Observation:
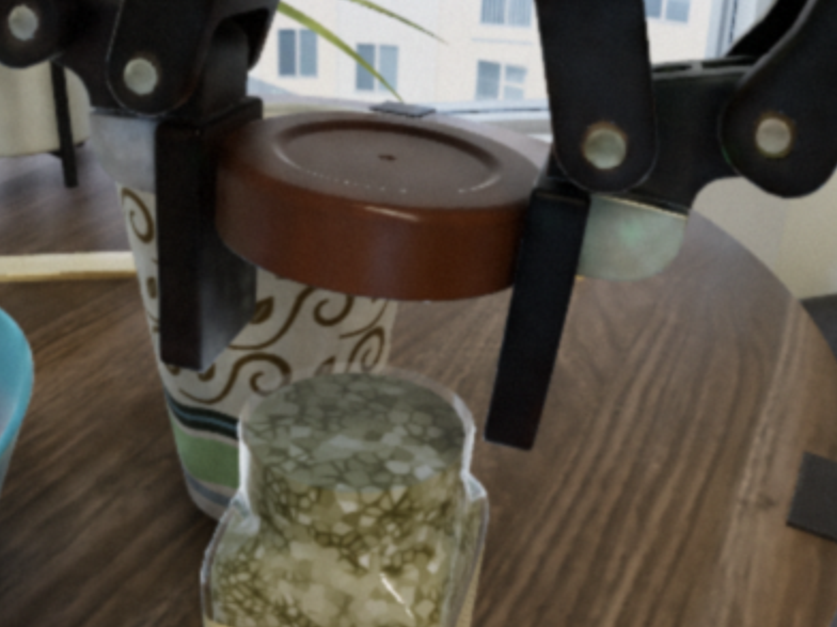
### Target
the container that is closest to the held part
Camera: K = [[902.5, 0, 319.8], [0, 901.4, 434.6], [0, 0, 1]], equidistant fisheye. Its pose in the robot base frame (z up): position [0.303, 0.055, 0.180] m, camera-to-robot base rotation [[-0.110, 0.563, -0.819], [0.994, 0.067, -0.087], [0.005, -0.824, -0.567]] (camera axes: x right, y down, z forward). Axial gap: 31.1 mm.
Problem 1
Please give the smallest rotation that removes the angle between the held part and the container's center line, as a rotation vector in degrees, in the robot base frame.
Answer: [5, 0, 0]
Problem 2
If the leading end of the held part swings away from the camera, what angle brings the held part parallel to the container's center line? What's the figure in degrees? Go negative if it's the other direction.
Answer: -1
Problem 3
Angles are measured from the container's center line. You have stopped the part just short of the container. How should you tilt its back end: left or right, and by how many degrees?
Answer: Left, 5°
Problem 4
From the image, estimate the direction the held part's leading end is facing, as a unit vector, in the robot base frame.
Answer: [-0.01, -0.08, -1.00]
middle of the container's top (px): (357, 419)
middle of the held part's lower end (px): (377, 231)
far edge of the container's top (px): (360, 360)
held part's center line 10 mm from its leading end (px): (386, 163)
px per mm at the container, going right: 6.4
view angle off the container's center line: 56 degrees
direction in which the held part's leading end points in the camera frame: [-0.09, 0.81, 0.58]
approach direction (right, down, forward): [-0.01, 0.82, 0.57]
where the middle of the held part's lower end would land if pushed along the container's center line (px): (370, 417)
